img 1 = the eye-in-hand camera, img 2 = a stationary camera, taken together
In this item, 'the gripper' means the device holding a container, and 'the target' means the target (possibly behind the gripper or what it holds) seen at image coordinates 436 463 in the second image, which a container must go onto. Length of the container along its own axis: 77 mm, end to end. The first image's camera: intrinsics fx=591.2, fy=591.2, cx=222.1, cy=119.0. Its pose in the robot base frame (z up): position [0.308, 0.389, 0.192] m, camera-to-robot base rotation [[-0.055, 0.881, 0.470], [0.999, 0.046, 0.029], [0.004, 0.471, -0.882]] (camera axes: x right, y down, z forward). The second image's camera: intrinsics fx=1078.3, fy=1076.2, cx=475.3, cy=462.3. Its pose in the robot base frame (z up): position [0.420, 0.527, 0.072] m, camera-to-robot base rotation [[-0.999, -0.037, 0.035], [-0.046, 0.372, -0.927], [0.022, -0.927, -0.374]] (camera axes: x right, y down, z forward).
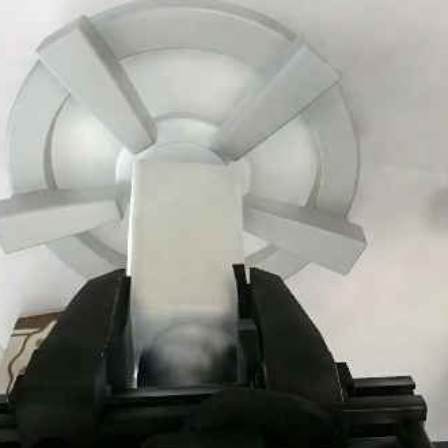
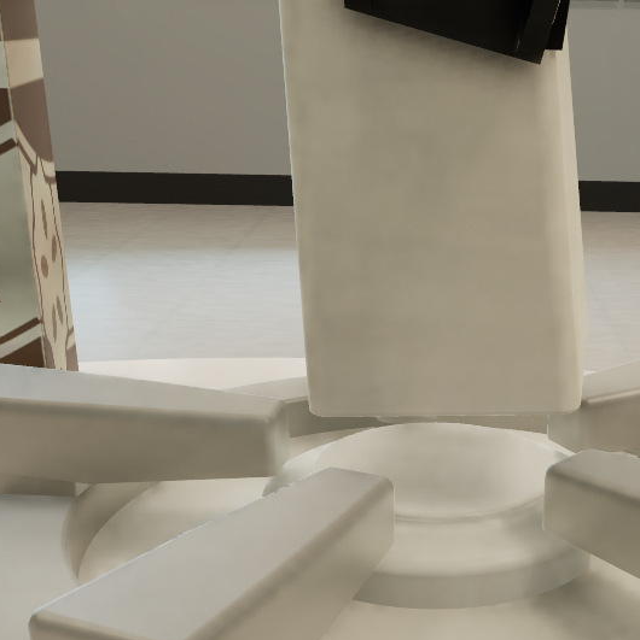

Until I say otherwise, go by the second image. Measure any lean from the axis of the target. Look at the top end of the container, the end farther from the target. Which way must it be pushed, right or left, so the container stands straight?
Right

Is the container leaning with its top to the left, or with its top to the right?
Top to the left

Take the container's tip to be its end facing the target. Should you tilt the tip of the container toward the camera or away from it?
toward

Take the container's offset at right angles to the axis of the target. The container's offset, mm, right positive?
3.1 mm

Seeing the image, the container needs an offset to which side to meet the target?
The left

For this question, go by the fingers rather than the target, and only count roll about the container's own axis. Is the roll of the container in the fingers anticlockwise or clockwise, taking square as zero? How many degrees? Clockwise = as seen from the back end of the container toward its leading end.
7° clockwise

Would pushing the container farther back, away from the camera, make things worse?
No
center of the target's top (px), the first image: (182, 185)
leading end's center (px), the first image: (182, 202)
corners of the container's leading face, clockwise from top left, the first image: (133, 157), (241, 165), (226, 242), (128, 237)
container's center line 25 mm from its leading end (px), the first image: (182, 257)
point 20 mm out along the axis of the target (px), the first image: (179, 219)
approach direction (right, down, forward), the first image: [0.00, -0.47, 0.88]
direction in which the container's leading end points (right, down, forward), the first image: [-0.06, -0.54, 0.84]
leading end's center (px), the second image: (459, 368)
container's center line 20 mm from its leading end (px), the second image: (449, 225)
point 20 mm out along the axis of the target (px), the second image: (437, 329)
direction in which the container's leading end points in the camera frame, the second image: [0.06, 0.90, 0.43]
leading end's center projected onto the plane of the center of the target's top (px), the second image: (458, 465)
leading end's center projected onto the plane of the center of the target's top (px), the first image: (184, 178)
